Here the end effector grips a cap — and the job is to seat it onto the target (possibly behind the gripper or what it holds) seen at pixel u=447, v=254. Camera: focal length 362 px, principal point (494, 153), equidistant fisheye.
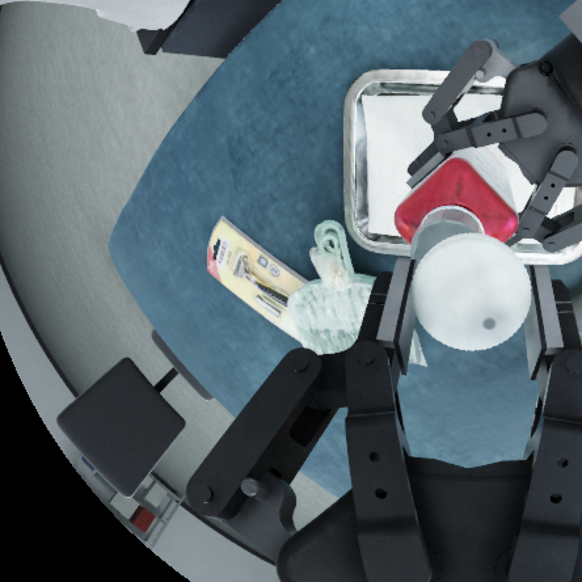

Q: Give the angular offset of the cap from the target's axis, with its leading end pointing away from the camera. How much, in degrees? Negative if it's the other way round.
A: 19
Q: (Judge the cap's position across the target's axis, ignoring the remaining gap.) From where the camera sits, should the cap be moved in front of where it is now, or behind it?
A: behind
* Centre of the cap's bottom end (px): (471, 286)
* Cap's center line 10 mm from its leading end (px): (471, 291)
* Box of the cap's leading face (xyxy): [417, 232, 525, 336]
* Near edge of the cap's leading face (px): (480, 233)
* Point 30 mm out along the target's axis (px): (439, 286)
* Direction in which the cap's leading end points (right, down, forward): [-0.05, 0.18, 0.98]
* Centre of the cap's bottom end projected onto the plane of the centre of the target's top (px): (474, 251)
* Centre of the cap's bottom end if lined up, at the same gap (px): (438, 289)
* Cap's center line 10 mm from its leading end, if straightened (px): (470, 299)
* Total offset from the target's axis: 1.3 cm
